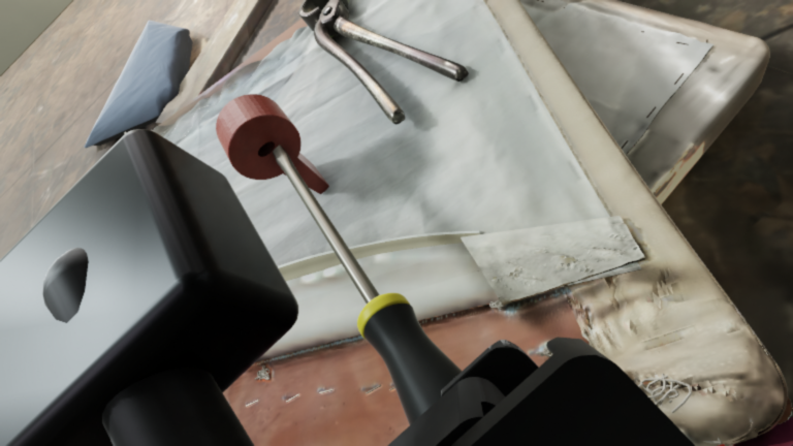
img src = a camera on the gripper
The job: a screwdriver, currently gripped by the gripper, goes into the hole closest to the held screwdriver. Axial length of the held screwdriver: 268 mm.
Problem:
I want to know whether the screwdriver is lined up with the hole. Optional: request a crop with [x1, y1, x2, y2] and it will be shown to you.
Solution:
[210, 100, 320, 210]
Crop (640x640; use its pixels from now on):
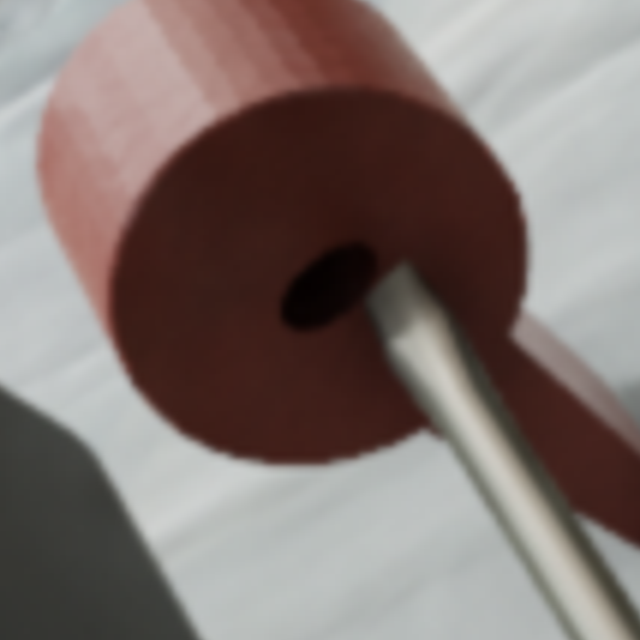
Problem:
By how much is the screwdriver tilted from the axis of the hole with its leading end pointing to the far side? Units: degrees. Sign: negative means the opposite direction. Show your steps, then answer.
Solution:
Leading end at (385, 283)
50 mm back along its center line: (533, 515)
If it were straight, that would be at (541, 516)
The difference has a component of 4.6 px to the near side
At about 7.43 px/mm, that's 4.6 / 7.43 = 0.6 mm
Its back end leans asin(0.6 / 50) = 1° that way, so its leading end points to the far side
Final answer: 1
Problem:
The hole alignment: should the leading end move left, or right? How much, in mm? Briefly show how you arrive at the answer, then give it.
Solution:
Leading end at (385, 283), hole at (329, 287)
Gap along the axis ≈ 2.7 mm
Pushed straight in, it lands at (378, 271)
Its miss has a component of 49.5 px right
Scale that way ≈ 8.58 px/mm
Offset = 49.5 / 8.58 = 5.8 mm
Final answer: 5.8 mm left
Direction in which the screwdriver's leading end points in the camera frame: [-0.49, -0.60, 0.64]
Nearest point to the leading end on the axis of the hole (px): (336, 298)
